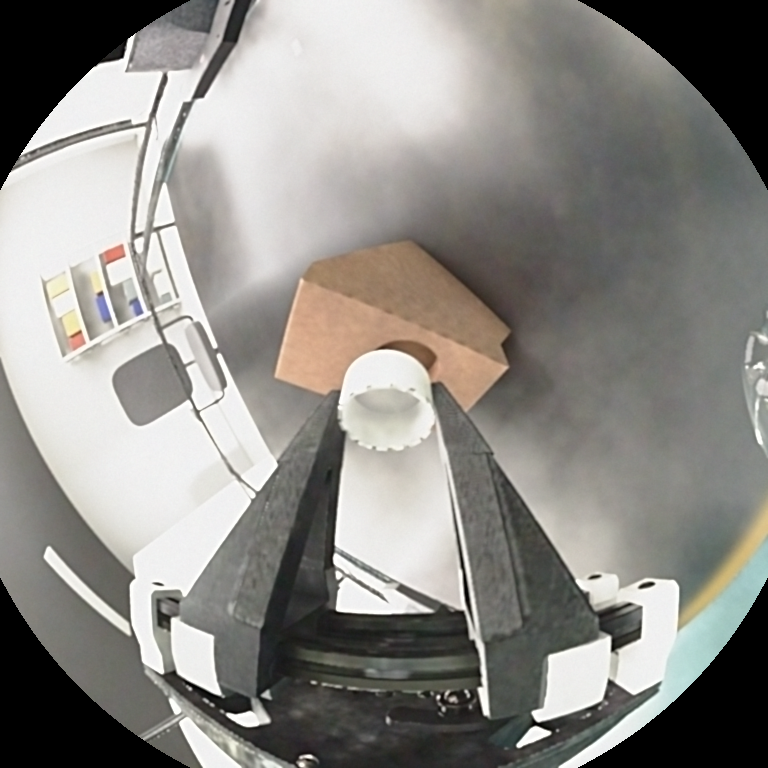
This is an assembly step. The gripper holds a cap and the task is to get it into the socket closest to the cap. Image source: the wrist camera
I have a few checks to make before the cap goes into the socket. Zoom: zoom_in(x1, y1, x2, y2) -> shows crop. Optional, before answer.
zoom_in(270, 250, 480, 460)
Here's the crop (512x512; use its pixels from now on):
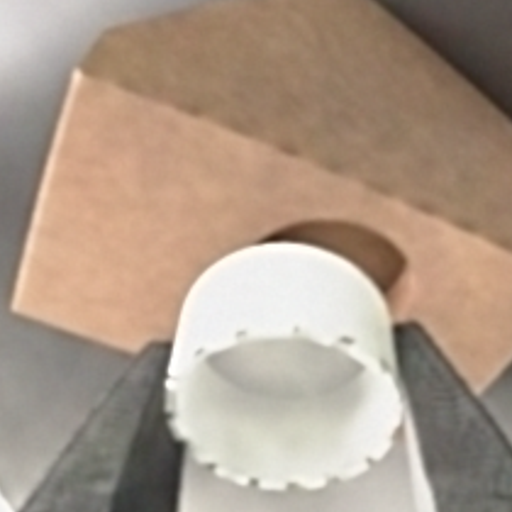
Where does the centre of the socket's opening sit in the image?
[325, 291]
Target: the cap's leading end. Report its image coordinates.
[287, 325]
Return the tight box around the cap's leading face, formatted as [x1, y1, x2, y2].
[187, 241, 388, 395]
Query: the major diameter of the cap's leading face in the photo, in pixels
201 px
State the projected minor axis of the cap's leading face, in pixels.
154 px
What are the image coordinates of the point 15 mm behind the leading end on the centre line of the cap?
[283, 399]
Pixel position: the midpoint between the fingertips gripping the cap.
[282, 337]
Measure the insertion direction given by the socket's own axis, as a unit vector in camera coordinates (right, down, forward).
[0.05, -0.69, 0.72]
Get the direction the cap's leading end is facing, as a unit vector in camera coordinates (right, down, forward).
[0.04, -0.65, 0.76]
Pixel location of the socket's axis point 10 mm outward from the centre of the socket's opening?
[325, 330]
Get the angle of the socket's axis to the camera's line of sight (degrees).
41 degrees
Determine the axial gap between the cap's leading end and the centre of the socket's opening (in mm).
19.4 mm
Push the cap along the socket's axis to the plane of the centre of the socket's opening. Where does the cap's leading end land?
[292, 244]
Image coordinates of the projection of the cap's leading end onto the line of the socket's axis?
[325, 373]
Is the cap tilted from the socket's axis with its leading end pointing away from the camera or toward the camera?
Away
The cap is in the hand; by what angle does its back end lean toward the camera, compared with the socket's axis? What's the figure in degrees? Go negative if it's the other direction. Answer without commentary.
+4
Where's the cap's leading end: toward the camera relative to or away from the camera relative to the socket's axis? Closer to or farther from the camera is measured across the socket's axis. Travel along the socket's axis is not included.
Toward
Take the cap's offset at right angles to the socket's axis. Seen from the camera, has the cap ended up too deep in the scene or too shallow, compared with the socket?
Too shallow
